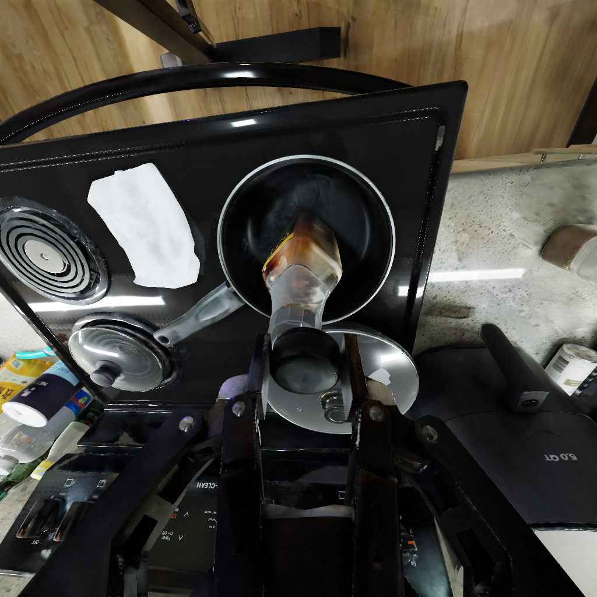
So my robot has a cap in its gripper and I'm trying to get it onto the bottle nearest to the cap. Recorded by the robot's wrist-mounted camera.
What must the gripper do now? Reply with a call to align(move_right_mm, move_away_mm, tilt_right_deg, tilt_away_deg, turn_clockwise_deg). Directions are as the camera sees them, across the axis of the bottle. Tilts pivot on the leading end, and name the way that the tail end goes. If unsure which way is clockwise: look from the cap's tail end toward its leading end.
align(-8.1, 0.5, -1, -4, 0)
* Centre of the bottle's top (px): (294, 341)
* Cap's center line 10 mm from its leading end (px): (306, 362)
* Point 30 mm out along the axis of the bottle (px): (288, 381)
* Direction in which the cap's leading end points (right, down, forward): [0.06, -0.59, 0.81]
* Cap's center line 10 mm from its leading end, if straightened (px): (305, 361)
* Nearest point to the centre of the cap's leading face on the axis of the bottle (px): (293, 348)
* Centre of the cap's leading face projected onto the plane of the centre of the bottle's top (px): (307, 342)
